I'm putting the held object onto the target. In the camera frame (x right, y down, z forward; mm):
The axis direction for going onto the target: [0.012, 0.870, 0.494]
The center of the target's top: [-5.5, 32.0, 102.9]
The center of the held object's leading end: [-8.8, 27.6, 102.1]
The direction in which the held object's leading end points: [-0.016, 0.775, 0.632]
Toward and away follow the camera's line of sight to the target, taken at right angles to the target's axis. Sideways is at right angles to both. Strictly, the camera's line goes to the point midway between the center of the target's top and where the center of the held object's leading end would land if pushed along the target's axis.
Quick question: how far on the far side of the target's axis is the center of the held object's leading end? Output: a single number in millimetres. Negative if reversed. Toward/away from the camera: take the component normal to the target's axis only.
+2

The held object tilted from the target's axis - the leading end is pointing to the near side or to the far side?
Far side

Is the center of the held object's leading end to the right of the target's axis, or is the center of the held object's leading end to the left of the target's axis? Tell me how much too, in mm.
Left, 3 mm

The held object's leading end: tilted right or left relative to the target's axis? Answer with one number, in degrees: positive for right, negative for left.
-1
